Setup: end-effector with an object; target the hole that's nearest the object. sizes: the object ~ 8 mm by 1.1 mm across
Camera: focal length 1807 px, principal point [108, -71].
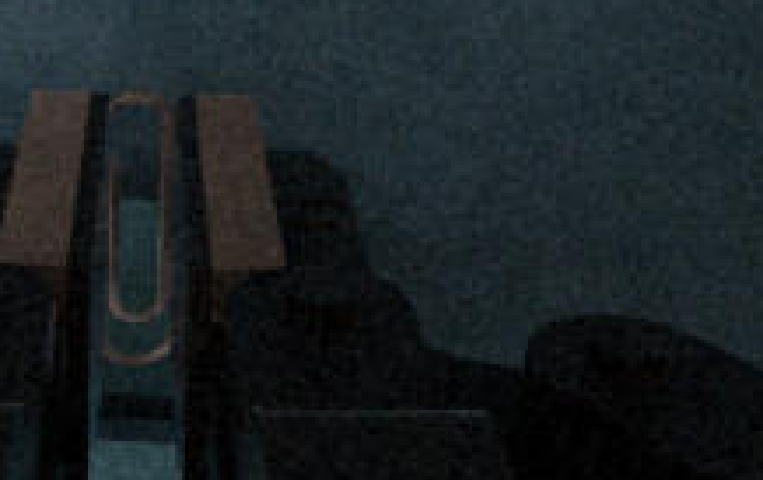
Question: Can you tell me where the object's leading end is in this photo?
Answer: [137, 364]

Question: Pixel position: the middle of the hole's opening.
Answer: [139, 406]

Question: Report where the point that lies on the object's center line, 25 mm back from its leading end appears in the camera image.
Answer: [140, 123]

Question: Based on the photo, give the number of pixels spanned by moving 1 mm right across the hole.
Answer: 10.7

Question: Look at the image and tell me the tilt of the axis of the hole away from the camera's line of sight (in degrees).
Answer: 56°

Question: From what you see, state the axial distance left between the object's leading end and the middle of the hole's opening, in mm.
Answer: 4.5 mm

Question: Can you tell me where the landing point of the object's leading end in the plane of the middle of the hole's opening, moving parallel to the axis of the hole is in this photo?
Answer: [141, 406]

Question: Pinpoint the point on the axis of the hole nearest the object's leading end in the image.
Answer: [135, 365]

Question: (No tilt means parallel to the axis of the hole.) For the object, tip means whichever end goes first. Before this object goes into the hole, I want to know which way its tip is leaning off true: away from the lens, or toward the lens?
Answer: Away from the lens

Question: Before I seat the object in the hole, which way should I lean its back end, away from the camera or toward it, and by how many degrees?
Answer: Away from the camera, by 2 degrees.

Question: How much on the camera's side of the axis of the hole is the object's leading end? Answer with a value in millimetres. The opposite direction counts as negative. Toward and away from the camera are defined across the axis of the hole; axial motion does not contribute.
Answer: 0.0

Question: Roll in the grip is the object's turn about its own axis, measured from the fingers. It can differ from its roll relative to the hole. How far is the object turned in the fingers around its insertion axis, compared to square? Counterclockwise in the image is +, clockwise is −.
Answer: 13°

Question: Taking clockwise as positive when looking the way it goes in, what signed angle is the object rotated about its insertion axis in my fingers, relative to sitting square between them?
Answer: -13°

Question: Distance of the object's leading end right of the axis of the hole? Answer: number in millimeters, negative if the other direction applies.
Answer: +0.2

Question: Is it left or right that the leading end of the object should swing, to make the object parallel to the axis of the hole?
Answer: right

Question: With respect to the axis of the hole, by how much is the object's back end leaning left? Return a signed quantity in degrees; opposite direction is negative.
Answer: -5

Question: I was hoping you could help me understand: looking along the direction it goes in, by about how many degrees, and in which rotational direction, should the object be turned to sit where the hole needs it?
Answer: 23° clockwise

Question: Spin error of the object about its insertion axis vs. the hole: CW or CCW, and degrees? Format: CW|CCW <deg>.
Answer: CCW 23

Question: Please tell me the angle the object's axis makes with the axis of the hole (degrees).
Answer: 5°

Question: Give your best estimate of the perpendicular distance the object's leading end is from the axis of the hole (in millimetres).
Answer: 0.2 mm
